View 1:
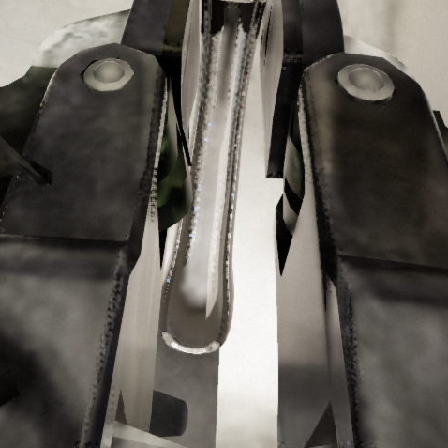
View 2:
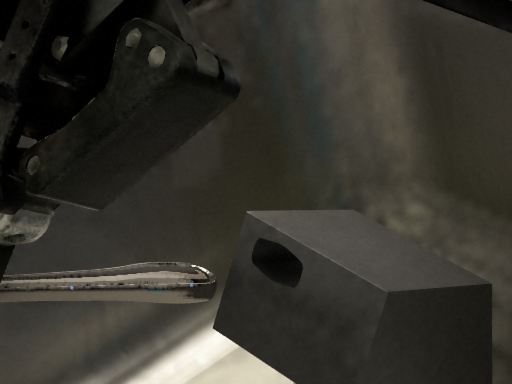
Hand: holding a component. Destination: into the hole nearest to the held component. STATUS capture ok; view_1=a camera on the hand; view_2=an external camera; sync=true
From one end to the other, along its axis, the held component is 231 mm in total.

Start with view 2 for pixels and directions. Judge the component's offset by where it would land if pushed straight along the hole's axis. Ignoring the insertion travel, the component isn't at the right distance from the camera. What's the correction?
Bring it closer to the camera.

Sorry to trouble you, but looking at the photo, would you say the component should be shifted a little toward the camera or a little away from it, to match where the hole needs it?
toward

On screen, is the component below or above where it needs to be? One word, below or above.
below

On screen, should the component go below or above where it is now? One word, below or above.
above
